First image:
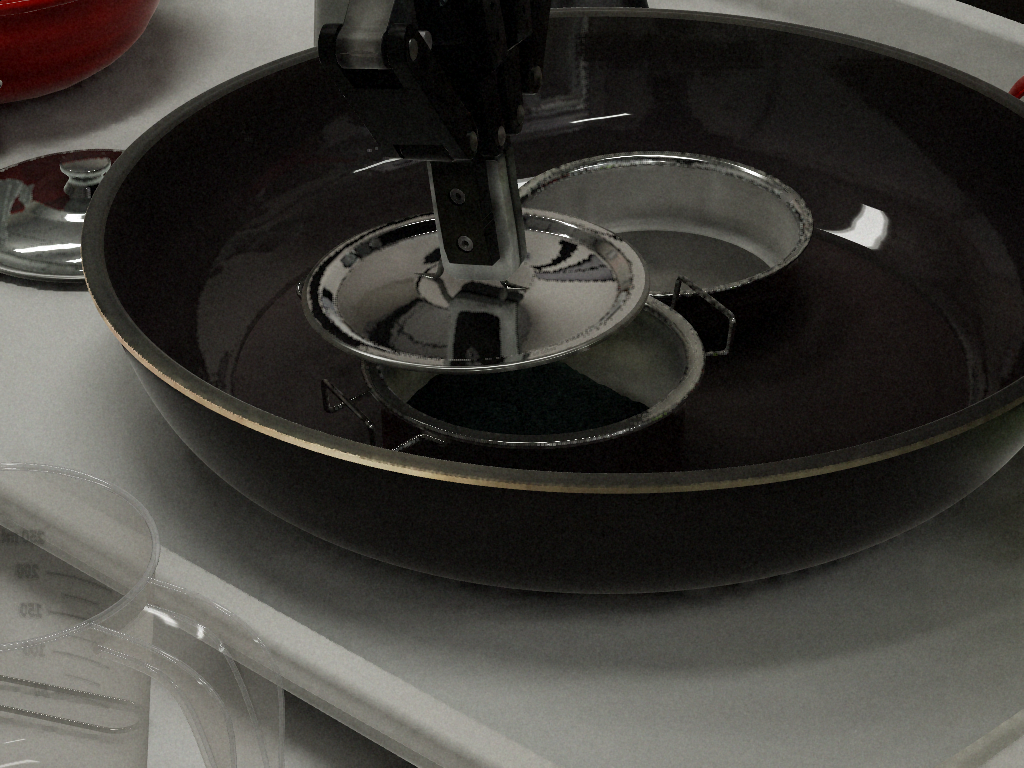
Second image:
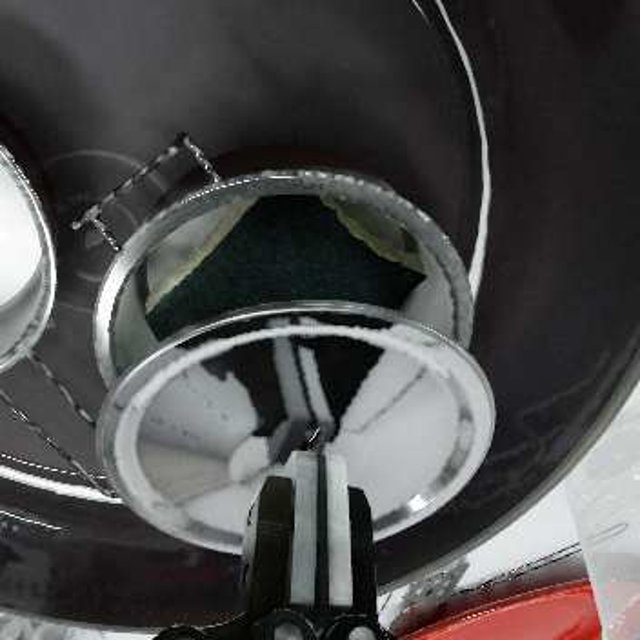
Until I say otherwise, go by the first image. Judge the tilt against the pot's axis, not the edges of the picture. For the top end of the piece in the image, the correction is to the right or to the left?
right
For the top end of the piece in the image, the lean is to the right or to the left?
left
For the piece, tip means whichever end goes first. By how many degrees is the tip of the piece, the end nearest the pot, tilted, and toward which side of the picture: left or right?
2° to the right
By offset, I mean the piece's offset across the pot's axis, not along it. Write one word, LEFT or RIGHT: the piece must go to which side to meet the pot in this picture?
RIGHT
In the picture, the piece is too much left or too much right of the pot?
Too much left
